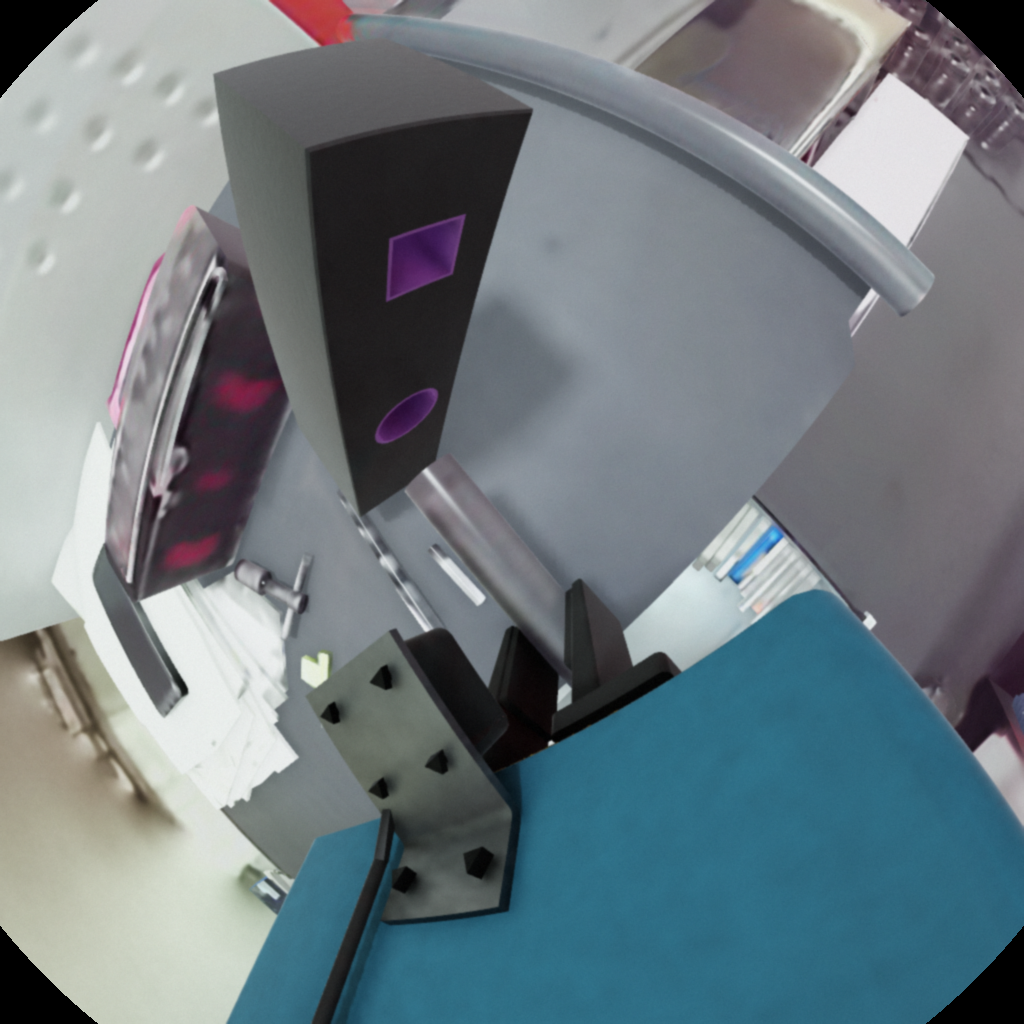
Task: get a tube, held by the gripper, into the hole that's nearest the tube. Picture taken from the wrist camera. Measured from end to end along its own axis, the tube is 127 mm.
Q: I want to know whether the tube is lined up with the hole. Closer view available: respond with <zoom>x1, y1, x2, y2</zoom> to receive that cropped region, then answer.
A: <zoom>330, 320, 660, 650</zoom>
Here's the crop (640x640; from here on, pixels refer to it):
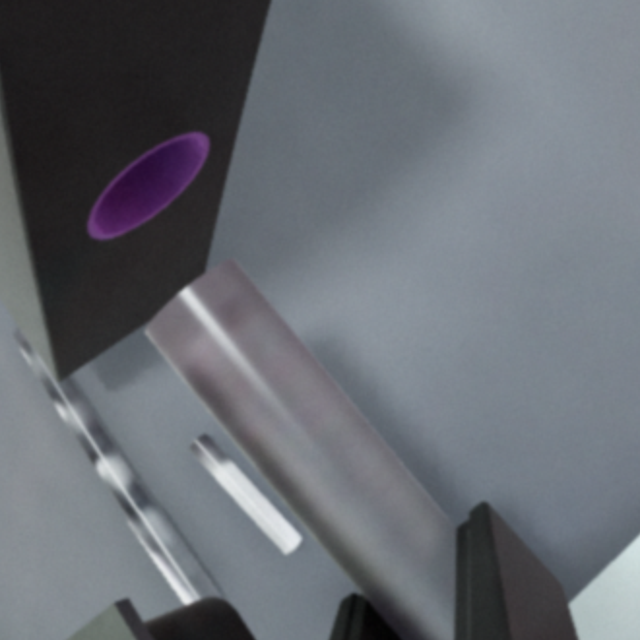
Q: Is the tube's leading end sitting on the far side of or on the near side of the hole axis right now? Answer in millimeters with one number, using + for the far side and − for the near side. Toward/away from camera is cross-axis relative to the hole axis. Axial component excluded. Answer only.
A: -2.4
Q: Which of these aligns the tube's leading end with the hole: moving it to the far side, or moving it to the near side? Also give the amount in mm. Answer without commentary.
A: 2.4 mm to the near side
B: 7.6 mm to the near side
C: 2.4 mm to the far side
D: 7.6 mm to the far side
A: C
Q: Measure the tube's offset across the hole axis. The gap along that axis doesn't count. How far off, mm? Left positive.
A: 6.3 mm
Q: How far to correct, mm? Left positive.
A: -6.3 mm
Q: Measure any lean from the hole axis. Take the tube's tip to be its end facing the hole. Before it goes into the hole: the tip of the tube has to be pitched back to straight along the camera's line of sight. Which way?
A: Away from the lens
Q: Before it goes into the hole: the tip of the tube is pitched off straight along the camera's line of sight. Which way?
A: Toward the lens
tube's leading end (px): (184, 290)
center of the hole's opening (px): (149, 187)
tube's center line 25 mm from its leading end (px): (274, 400)
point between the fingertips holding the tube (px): (450, 597)
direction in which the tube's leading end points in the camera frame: [-0.63, -0.77, -0.02]
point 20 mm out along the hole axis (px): (212, 268)
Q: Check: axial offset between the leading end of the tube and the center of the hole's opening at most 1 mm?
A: no
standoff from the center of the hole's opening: 20.7 mm
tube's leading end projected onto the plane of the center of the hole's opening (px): (119, 204)
